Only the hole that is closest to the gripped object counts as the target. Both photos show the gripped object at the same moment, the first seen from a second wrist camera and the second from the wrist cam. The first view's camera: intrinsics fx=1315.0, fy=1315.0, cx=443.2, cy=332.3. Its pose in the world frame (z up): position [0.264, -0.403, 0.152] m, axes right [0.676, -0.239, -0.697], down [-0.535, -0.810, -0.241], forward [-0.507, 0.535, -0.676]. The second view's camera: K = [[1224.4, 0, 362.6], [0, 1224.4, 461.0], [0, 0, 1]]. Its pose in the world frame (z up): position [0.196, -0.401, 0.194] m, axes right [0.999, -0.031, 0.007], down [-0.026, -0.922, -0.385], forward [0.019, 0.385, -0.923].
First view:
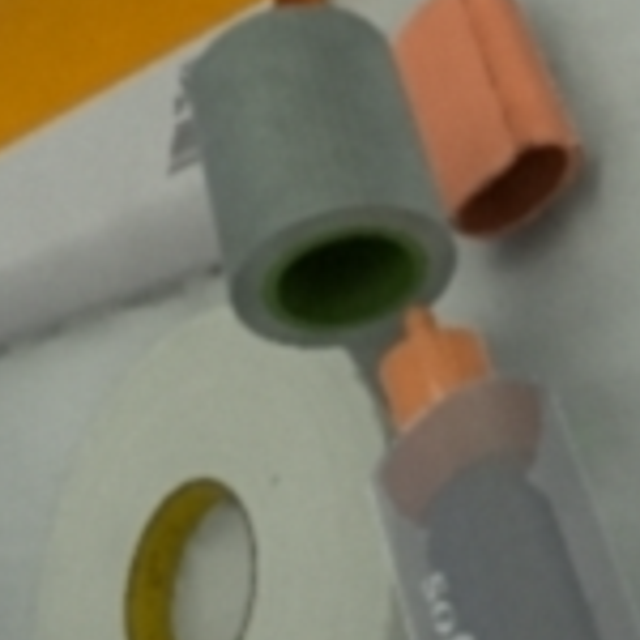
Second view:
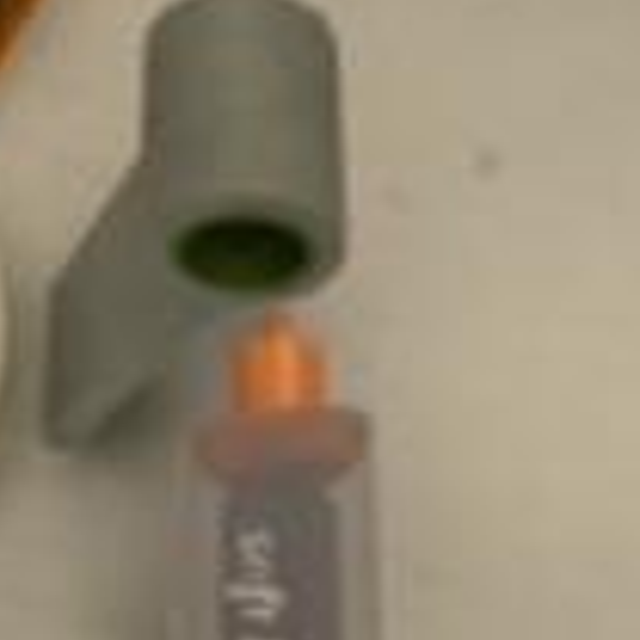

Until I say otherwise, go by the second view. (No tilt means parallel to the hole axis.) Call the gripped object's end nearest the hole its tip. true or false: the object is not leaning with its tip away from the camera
true
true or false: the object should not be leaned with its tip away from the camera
false
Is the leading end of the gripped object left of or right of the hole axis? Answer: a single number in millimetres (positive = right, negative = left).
4
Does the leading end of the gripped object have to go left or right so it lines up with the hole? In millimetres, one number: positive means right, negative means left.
-4
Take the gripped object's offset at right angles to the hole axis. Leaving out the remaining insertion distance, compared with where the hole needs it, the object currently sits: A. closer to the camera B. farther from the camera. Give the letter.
B
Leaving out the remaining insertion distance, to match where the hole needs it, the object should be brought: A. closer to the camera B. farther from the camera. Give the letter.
A
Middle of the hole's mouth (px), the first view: x=346, y=281
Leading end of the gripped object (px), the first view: x=415, y=308
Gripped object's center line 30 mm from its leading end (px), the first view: x=493, y=548
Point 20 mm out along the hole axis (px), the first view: x=385, y=430
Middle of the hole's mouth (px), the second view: x=243, y=254
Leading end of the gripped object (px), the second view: x=277, y=309
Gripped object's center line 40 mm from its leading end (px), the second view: x=281, y=610
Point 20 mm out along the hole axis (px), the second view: x=245, y=396
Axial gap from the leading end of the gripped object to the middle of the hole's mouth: 5 mm
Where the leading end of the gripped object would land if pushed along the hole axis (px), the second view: x=276, y=278
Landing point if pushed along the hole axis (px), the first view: x=406, y=276
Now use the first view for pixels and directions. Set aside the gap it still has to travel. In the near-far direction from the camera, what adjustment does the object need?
Move it nearer the camera.
